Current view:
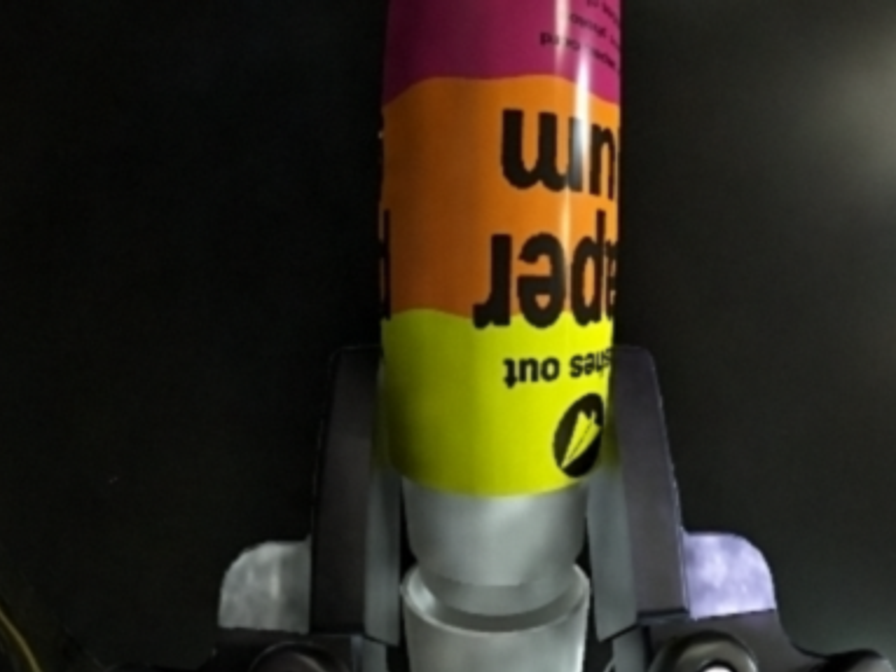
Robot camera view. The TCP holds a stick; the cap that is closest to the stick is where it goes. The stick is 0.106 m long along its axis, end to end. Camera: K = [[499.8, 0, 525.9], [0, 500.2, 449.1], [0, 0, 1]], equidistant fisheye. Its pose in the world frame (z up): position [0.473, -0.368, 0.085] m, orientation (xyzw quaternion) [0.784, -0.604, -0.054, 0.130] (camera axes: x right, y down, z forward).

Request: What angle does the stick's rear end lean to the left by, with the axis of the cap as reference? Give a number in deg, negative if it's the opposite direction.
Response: 0
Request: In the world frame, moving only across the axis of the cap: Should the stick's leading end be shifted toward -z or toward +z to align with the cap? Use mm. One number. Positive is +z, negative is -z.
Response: 0.3
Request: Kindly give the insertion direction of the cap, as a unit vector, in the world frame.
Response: [-0.97, -0.24, 0.00]
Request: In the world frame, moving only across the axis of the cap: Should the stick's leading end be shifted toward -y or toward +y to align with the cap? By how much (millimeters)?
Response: +y, 0.2 mm
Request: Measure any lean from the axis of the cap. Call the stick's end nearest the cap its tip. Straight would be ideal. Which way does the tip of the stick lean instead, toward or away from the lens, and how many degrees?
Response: Away from the lens, 6°
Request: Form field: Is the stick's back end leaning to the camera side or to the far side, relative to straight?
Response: The back end leans 6° to the camera side.
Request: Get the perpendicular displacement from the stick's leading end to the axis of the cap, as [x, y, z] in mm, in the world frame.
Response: [0.0, 0.2, 0.3]
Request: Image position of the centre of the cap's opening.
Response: [495, 581]
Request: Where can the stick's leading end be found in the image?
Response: [496, 567]
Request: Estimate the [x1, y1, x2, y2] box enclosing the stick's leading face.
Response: [419, 528, 573, 618]
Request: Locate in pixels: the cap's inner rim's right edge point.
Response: [582, 580]
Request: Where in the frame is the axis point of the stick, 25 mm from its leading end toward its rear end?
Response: [495, 417]
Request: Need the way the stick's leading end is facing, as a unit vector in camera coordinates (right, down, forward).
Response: [-0.02, 0.93, 0.37]
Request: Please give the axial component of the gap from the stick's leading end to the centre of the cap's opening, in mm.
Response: 2.4 mm
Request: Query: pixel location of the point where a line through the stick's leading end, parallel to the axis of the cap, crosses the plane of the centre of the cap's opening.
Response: [496, 580]
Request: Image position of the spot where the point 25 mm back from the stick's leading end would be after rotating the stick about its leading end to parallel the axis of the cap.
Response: [497, 412]
